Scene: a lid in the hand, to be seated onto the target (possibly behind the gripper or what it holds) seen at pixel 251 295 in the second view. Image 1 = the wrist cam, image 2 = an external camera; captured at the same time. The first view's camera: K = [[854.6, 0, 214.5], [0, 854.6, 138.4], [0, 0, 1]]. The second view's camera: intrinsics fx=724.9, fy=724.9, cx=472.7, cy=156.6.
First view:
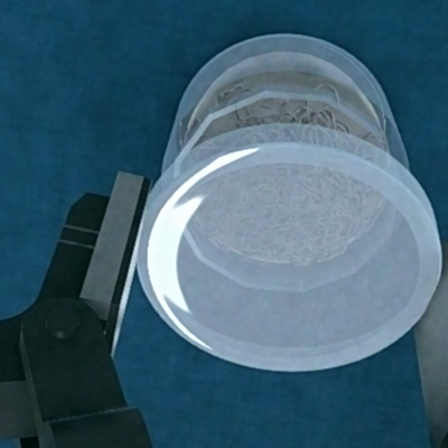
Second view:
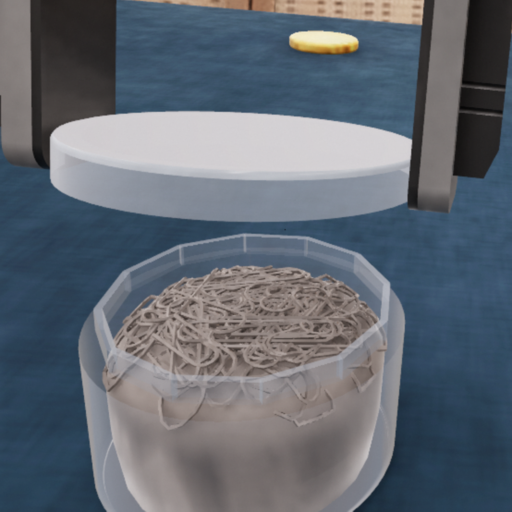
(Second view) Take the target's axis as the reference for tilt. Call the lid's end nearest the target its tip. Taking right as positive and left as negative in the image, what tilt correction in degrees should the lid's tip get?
3°
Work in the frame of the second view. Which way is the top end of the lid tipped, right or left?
It's tipped right.
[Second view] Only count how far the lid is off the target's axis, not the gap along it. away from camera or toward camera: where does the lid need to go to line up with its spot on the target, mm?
away from camera, 3 mm
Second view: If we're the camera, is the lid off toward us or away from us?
toward us
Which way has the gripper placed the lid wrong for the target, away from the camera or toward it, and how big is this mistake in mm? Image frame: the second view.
Toward the camera, 3 mm.
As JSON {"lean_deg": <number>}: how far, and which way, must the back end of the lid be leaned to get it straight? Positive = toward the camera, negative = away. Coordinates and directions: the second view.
{"lean_deg": 9}
